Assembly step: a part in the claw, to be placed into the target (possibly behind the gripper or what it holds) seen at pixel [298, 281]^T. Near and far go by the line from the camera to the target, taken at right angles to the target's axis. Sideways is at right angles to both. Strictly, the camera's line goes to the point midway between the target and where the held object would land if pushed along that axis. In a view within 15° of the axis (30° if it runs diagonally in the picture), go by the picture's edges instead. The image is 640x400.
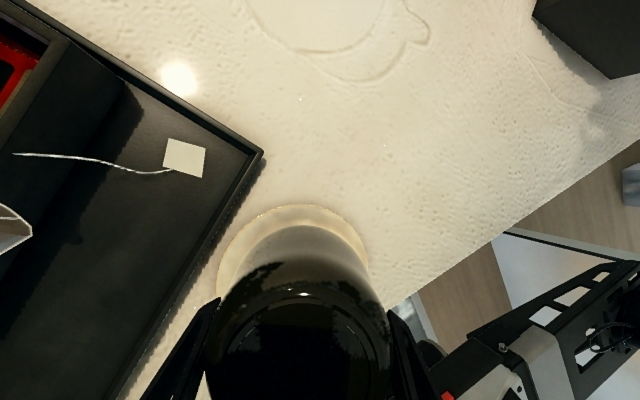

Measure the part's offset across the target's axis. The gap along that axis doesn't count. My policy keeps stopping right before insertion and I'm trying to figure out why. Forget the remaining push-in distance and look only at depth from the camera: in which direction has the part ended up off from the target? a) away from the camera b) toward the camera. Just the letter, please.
b
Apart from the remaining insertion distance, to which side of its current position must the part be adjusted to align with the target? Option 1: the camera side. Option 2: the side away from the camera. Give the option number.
2
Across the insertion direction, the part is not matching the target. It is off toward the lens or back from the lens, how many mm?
Toward the lens, 1.4 mm.
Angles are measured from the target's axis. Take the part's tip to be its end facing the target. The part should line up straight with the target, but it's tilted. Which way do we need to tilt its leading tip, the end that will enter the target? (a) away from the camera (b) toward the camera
b
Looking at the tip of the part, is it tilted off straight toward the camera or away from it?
Away
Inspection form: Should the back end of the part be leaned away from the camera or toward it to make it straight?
The back end should be leaned 11° away from the camera.
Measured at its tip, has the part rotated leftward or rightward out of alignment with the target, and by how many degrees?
Rightward, 10°
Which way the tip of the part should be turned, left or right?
It should be turned to the left.
